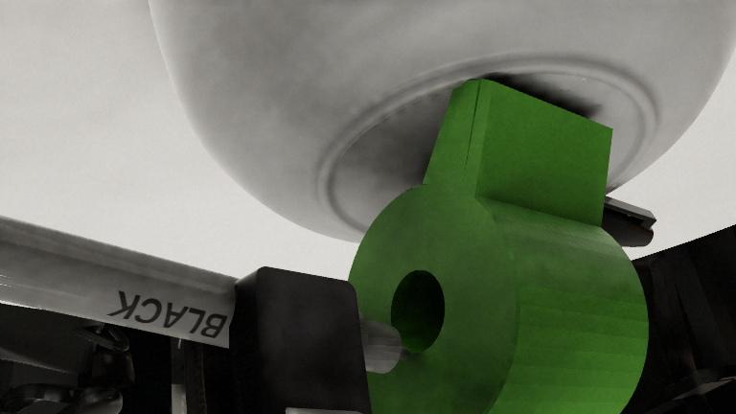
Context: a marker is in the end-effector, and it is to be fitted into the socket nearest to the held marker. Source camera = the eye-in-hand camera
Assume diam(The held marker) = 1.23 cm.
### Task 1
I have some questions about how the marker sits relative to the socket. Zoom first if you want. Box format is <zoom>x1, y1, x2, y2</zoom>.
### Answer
<zoom>300, 174, 540, 414</zoom>
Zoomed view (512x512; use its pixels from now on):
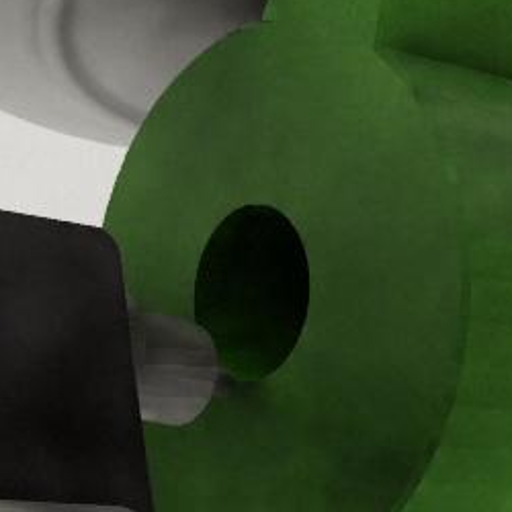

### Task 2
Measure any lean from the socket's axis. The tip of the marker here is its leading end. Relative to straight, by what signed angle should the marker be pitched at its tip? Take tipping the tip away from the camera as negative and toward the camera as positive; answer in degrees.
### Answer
+5°

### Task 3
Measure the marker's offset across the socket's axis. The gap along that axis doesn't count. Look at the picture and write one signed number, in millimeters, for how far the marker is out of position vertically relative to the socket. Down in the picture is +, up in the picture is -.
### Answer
+9.0 mm

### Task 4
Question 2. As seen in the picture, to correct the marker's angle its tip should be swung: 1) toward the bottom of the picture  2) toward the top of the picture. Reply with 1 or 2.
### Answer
2

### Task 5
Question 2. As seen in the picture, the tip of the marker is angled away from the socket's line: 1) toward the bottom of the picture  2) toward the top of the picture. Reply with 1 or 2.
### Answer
1
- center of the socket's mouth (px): x=249, y=291
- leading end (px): x=230, y=385
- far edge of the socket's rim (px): x=194, y=288
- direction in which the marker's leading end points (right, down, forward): [0.73, 0.30, 0.61]
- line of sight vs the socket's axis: 50°

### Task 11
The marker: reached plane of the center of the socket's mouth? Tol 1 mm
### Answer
yes
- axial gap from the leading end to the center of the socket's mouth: 0.08 cm
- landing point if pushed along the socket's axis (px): x=236, y=385
